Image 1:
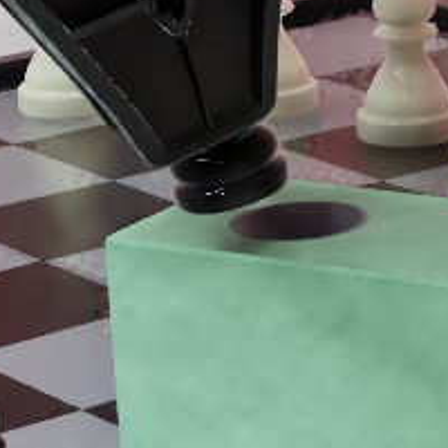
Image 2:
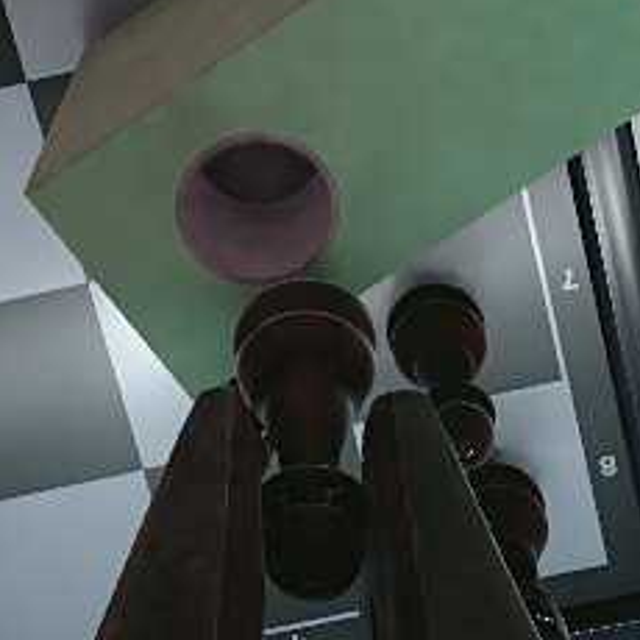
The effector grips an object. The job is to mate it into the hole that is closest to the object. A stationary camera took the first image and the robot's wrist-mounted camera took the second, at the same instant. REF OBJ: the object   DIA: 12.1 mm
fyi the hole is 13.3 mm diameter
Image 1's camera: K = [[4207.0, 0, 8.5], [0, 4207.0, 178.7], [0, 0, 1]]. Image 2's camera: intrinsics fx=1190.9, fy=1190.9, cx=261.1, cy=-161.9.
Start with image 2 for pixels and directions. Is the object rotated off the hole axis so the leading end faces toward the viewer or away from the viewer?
toward
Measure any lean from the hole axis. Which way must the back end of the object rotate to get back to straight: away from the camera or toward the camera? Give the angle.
Toward the camera, 12°
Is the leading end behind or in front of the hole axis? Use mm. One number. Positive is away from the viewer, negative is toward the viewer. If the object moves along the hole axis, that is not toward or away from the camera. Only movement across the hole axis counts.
8
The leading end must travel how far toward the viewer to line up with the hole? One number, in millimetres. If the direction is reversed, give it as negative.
8
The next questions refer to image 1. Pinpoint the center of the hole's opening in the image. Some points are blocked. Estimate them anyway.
[298, 221]
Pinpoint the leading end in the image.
[234, 191]
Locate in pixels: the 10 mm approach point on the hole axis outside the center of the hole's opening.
[292, 129]
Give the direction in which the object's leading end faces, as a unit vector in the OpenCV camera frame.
[0.28, 0.90, 0.32]
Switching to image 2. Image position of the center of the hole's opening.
[257, 209]
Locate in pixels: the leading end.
[304, 331]
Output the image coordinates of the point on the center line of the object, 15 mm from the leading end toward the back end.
[310, 487]
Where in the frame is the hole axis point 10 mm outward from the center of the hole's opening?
[257, 270]
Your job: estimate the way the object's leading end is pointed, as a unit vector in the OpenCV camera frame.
[0.00, -0.39, 0.92]
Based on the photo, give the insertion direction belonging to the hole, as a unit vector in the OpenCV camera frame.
[0.00, -0.18, 0.98]
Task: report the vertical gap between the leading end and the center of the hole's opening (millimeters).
6 mm
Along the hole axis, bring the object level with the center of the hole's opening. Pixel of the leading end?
[302, 294]
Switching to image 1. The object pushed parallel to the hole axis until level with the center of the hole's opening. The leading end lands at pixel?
[238, 243]
